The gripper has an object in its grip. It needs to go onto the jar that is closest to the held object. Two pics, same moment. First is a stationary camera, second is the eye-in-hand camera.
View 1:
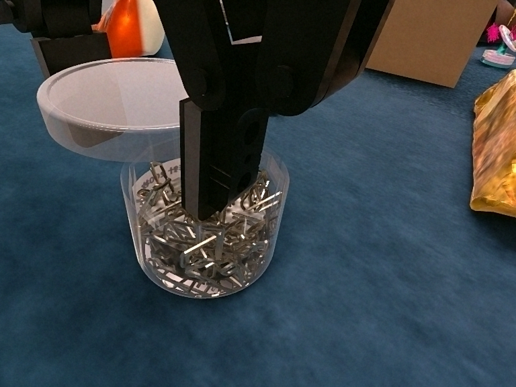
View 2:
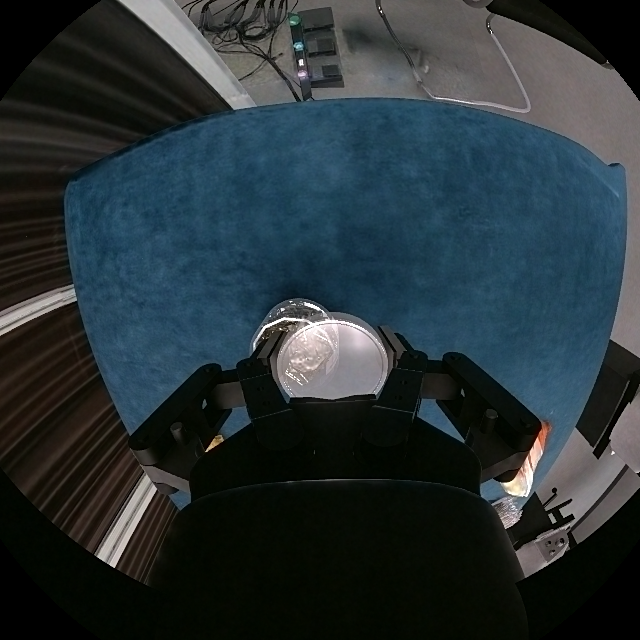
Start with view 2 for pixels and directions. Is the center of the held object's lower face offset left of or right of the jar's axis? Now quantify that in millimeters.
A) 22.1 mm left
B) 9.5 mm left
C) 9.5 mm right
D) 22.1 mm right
D
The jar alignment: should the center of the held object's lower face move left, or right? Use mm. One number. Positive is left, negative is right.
22.1
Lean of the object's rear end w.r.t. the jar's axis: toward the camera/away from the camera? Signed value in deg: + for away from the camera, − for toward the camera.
0
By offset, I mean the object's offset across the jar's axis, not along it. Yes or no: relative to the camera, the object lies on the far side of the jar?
No
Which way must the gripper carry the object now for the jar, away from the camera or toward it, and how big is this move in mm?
Away from the camera, 7.8 mm.
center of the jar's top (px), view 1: (208, 171)
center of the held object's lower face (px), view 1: (148, 112)
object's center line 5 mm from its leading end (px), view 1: (146, 98)
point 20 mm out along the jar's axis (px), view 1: (209, 115)
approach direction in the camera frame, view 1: [-0.11, 0.76, 0.64]
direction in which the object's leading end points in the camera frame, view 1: [-0.10, 0.77, 0.63]
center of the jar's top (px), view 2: (293, 357)
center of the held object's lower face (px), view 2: (332, 362)
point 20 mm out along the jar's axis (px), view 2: (288, 375)
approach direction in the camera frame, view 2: [0.04, -0.35, 0.94]
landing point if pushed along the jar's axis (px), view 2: (332, 351)
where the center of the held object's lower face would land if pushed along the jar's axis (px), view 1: (153, 148)
